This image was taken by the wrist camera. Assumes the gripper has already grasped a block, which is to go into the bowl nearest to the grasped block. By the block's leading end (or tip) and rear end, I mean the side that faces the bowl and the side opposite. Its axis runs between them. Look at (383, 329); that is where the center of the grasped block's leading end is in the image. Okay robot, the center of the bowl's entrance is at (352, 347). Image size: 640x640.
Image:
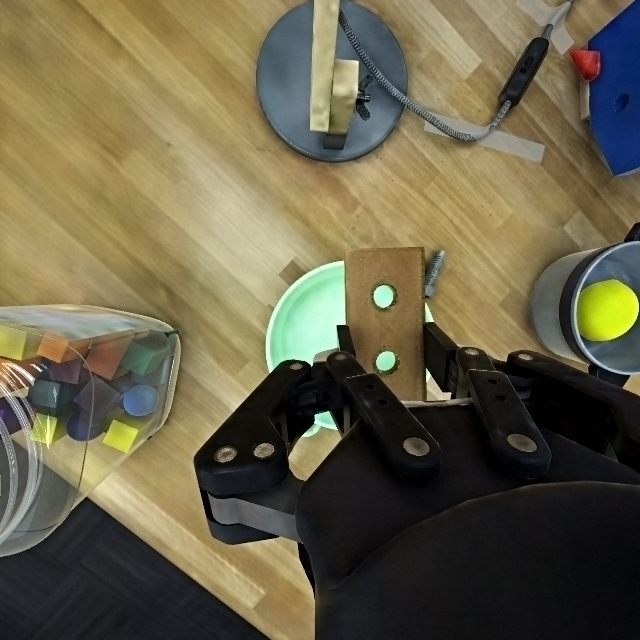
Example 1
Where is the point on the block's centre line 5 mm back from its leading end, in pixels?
(384, 329)
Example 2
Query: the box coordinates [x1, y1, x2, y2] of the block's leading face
[343, 249, 421, 406]
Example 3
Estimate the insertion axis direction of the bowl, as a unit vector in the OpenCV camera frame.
[-0.06, -0.09, 0.99]
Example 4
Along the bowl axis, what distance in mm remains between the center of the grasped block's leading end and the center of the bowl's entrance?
Can't tell exactly when looking along the axis: roughly 93 to 121 mm. A look from the side would settle it.
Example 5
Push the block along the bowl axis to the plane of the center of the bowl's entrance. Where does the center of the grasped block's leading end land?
(354, 316)
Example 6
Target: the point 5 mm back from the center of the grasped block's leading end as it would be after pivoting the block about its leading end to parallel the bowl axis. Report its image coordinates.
(385, 330)
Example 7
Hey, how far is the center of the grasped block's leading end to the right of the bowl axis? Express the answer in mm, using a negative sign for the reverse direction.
+1
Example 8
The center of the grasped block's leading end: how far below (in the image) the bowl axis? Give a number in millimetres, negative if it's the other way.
-28
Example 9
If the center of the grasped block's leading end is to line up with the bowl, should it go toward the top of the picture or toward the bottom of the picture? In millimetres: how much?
28 mm down
